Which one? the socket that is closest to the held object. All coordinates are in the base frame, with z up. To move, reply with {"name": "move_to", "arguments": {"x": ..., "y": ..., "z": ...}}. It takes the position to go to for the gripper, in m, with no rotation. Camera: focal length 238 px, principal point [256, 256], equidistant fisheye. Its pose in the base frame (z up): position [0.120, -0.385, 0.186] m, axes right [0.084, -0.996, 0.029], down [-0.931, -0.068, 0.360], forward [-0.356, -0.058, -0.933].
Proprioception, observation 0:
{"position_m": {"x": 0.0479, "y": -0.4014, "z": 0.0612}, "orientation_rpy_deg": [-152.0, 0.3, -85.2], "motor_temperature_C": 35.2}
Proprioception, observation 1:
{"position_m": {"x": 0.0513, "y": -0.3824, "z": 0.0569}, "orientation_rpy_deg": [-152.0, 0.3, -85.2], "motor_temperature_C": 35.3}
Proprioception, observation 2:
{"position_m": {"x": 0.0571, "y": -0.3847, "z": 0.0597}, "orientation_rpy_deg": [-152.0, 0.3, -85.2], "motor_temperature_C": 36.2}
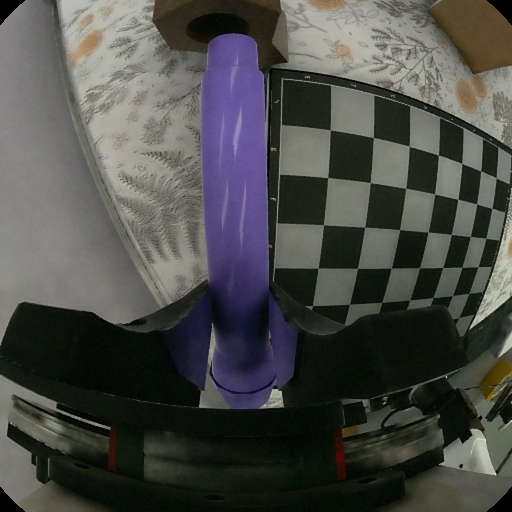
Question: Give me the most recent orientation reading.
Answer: [-152.0, 0.3, -85.2]
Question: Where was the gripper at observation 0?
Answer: {"x": 0.0479, "y": -0.4014, "z": 0.0612}
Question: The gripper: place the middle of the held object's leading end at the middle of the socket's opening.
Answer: {"name": "move_to", "arguments": {"x": 0.0708, "y": -0.3749, "z": 0.0537}}
